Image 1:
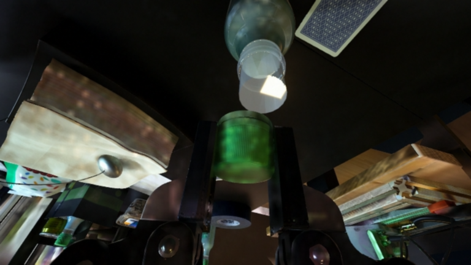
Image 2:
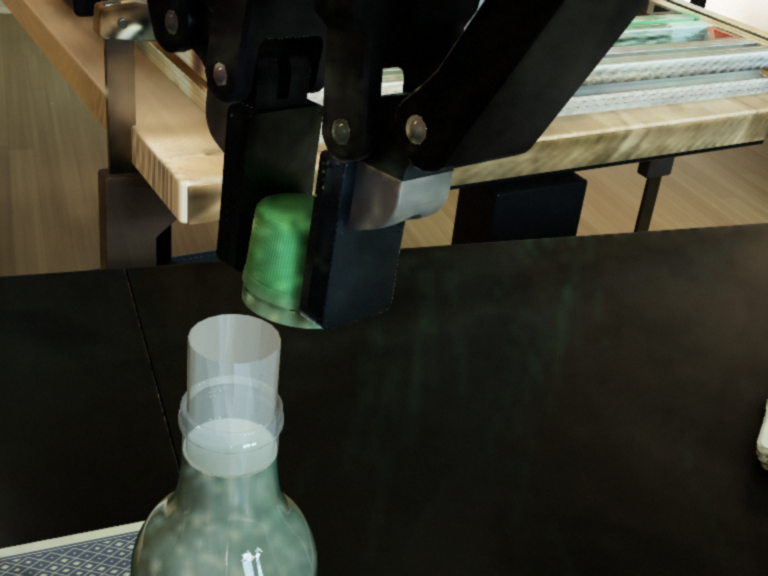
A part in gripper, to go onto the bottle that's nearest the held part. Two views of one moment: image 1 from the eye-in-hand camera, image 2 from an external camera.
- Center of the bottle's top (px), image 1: (262, 96)
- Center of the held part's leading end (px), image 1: (244, 127)
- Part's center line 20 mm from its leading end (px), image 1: (243, 168)
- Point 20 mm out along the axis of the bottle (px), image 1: (264, 130)
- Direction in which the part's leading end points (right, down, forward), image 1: [0.06, -0.84, 0.54]
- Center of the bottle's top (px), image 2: (234, 337)
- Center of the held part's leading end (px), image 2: (296, 303)
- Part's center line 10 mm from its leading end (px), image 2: (303, 263)
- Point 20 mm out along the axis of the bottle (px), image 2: (237, 260)
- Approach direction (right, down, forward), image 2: [-0.10, 0.87, 0.49]
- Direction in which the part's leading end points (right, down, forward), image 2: [-0.20, 0.90, 0.39]
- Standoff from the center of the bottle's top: 8 mm
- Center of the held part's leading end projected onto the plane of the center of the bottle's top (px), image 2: (294, 334)
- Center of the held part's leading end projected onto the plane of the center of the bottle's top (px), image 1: (245, 115)

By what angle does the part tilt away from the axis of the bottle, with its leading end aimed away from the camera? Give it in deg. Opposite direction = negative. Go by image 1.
-8

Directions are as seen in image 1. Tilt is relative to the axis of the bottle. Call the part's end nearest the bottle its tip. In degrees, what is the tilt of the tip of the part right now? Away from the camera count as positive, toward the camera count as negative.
-8°

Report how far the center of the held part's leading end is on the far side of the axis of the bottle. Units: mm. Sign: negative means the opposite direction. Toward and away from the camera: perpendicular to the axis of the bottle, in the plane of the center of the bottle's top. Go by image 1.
+11

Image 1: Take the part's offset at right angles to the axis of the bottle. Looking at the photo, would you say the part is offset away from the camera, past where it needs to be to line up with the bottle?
Yes

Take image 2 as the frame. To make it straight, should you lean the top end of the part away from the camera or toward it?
toward

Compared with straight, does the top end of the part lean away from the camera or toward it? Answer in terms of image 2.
away
